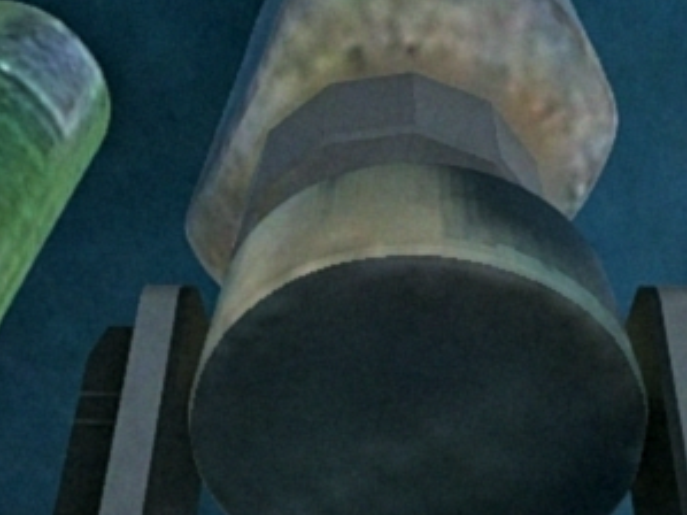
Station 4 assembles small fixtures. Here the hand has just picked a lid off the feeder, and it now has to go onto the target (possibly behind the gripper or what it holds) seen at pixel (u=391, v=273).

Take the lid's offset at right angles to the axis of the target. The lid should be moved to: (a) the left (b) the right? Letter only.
a
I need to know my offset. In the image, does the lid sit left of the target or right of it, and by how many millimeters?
Right of it, 3.4 mm
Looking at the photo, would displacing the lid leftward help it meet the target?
Yes
